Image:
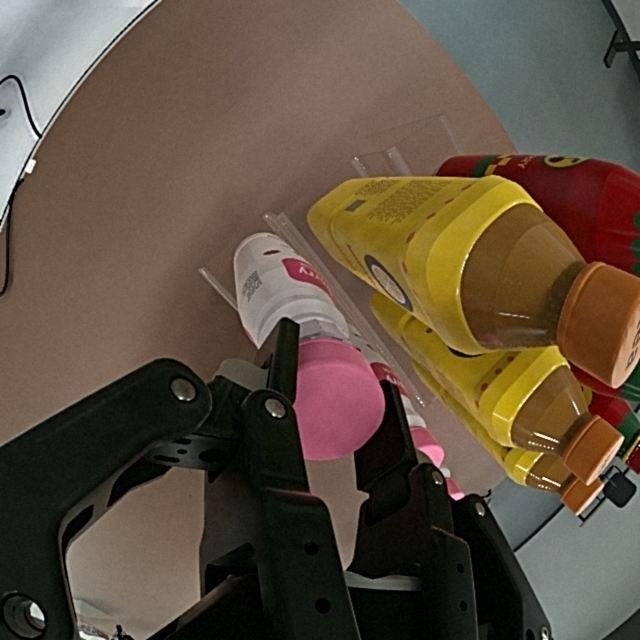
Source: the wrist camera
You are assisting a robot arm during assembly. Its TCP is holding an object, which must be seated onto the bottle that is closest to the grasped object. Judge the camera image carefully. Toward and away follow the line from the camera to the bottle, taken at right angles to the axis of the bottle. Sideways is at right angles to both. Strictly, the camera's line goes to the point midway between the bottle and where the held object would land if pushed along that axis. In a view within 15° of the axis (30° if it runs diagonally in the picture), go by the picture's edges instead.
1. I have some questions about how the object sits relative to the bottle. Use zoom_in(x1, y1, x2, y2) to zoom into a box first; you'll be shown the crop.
zoom_in(200, 280, 410, 490)
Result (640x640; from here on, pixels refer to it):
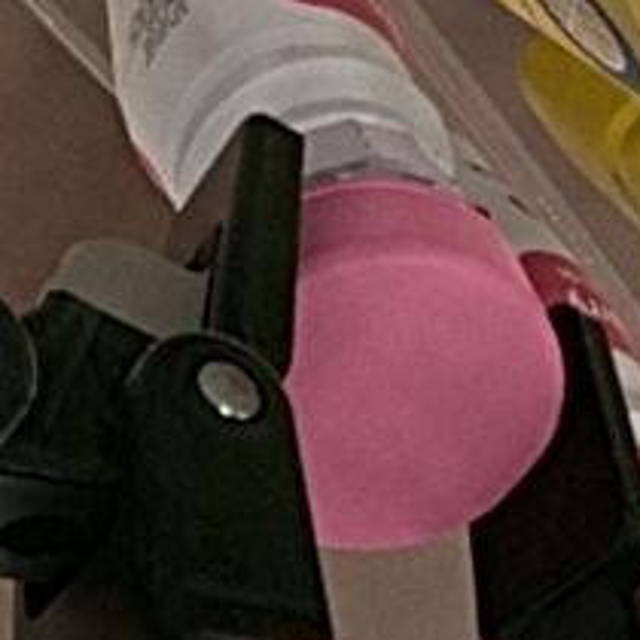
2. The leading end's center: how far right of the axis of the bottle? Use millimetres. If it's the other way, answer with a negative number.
-2.9
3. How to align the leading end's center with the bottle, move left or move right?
Right
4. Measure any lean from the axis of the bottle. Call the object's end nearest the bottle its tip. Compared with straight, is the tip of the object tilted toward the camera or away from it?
The tip is tilted 8° away from the camera.
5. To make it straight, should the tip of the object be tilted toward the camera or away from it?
The tip should be tilted 8° toward the camera.
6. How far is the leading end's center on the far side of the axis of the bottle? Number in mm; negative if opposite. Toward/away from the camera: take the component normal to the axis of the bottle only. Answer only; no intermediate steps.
-1.4
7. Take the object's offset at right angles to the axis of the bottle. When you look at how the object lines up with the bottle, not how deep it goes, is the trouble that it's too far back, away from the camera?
No
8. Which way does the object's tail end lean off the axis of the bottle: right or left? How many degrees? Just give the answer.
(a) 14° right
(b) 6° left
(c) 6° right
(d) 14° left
b
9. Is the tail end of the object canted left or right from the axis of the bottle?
Left
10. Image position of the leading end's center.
(362, 326)
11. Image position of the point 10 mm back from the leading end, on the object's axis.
(373, 371)
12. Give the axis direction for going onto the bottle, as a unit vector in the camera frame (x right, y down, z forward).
[-0.28, -0.38, 0.88]
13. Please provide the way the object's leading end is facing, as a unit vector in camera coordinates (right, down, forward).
[-0.12, -0.31, 0.94]
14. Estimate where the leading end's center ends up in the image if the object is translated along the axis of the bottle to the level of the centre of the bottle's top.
(338, 276)
